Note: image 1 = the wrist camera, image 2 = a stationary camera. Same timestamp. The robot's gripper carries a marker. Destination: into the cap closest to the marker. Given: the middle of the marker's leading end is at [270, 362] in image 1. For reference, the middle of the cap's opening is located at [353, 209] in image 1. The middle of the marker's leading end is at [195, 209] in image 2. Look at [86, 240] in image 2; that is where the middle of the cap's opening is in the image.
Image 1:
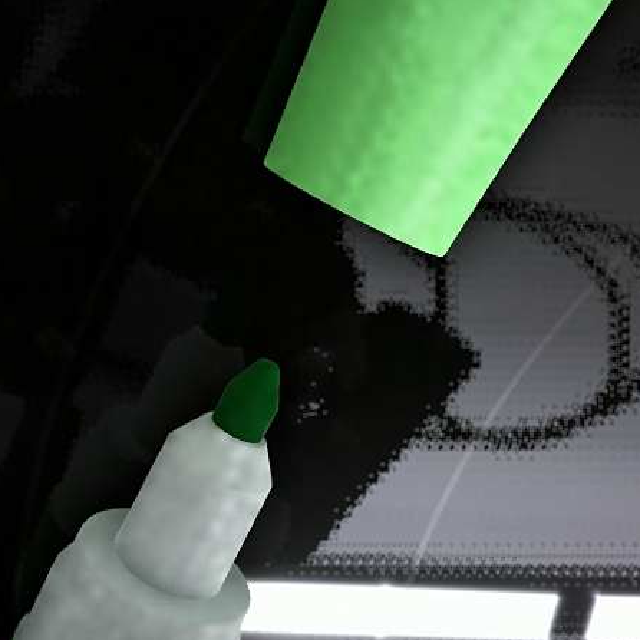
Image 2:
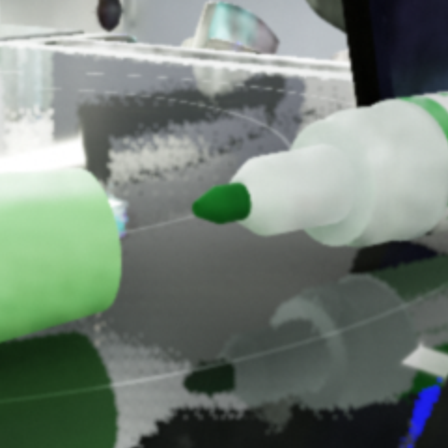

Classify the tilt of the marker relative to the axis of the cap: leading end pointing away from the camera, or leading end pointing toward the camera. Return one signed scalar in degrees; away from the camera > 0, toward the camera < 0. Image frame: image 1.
1
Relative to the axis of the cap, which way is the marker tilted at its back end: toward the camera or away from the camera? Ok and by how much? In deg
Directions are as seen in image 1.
Toward, 1°
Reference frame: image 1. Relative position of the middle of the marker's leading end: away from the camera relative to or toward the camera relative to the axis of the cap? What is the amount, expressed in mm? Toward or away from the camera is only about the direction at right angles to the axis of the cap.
Toward, 2 mm
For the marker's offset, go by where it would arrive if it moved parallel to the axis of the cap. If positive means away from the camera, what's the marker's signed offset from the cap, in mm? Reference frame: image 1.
-2 mm
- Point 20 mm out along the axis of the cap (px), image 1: [237, 431]
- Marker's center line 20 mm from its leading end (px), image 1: [163, 571]
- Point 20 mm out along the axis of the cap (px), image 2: [241, 213]
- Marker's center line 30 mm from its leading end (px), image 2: [392, 171]
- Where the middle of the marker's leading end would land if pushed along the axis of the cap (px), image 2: [89, 227]
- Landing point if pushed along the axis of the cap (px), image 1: [349, 209]
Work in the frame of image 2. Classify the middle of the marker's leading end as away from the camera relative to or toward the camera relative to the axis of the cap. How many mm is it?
Toward, 1 mm
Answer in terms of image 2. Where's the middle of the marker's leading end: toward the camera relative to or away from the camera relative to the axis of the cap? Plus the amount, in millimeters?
Toward, 1 mm
